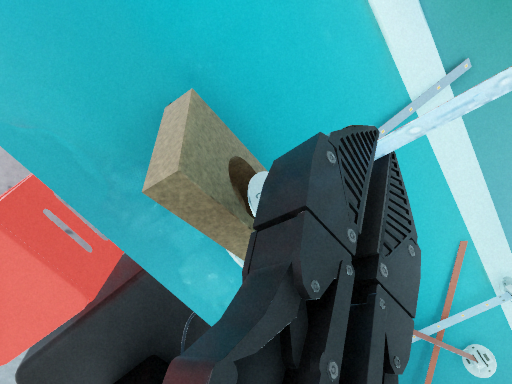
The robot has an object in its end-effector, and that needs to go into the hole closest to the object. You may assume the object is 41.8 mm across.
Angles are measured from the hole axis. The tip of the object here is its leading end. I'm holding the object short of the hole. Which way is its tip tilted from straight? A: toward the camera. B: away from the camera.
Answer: B
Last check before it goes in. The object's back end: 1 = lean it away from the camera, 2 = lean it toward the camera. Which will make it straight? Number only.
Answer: 1
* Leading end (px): (272, 203)
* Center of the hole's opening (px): (250, 189)
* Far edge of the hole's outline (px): (262, 184)
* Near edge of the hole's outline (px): (235, 194)
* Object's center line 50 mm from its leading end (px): (342, 170)
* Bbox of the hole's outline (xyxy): [228, 156, 270, 223]
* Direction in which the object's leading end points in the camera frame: [-0.68, 0.37, 0.64]
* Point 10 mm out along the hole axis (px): (264, 182)
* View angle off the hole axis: 67.4°
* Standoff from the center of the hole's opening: 9.2 mm
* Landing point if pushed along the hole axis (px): (260, 209)
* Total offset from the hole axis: 14.2 mm
